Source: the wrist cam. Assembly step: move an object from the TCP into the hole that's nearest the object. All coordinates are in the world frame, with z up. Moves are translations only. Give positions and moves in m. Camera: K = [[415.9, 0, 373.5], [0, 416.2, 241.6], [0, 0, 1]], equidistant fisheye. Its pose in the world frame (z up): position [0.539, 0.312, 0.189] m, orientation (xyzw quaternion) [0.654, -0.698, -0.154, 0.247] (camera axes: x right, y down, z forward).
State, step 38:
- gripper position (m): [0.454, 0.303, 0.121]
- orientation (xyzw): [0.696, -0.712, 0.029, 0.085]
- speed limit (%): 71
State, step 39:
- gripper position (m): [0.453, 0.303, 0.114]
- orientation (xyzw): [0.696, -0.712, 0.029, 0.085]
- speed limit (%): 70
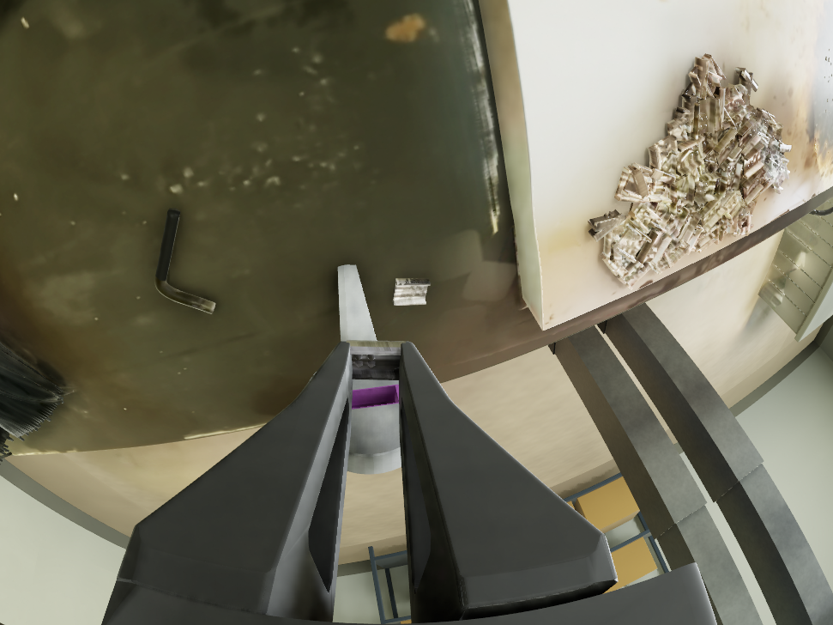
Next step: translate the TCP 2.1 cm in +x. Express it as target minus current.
[0.021, 0.000, 0.000]
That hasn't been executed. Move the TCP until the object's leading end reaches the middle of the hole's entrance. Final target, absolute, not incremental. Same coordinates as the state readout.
[0.441, 0.305, 0.113]
